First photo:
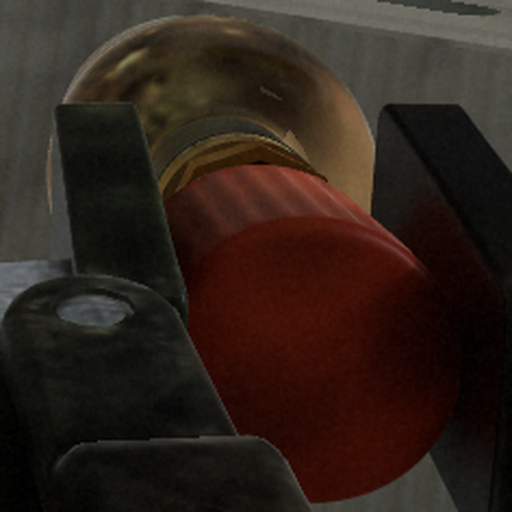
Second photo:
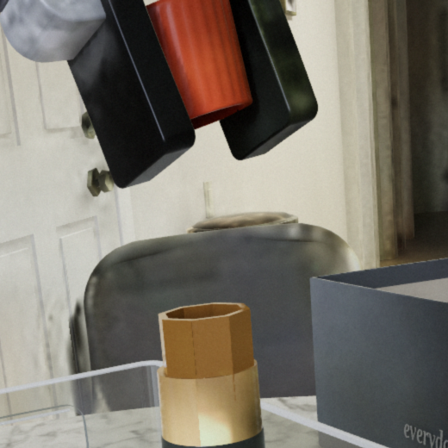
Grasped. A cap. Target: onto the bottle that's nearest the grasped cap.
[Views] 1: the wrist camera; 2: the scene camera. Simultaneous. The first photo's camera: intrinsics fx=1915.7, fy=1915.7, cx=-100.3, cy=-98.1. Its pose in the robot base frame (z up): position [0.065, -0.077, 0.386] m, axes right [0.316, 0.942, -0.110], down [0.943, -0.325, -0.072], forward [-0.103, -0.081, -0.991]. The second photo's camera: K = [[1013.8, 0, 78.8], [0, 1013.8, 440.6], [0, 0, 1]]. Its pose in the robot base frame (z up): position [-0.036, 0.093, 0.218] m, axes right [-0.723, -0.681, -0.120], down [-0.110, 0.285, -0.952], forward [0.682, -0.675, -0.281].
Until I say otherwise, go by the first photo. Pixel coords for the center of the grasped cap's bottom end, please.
(259, 293)
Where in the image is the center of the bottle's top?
(255, 238)
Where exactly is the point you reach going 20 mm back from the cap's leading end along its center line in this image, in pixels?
(312, 381)
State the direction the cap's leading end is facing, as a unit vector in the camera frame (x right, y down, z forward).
[-0.01, -0.13, 0.99]
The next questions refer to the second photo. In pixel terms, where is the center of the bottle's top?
(203, 311)
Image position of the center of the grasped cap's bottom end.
(194, 123)
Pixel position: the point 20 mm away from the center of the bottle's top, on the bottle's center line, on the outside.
(194, 210)
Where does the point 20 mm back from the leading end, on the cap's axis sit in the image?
(163, 20)
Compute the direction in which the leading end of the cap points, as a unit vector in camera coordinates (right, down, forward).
[0.32, 0.94, 0.15]
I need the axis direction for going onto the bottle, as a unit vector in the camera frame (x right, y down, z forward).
[0.12, 0.95, 0.28]
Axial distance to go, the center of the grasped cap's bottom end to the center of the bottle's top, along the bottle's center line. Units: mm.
36 mm
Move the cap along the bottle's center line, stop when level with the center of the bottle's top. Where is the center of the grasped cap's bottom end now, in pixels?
(210, 308)
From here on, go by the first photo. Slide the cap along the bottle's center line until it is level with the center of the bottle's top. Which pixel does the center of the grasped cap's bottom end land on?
(232, 247)
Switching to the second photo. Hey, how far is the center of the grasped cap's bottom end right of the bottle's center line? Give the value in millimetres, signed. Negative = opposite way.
+1
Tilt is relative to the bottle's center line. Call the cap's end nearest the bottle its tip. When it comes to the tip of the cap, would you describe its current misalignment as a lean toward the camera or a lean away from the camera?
Toward
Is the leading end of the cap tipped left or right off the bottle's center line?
right
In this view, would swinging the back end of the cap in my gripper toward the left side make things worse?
Yes
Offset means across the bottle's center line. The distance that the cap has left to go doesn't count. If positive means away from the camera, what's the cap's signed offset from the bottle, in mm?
+2 mm
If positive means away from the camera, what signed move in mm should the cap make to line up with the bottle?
-2 mm
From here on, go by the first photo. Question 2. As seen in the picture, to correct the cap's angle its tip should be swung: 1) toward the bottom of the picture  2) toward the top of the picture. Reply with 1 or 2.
1
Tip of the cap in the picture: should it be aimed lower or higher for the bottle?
lower
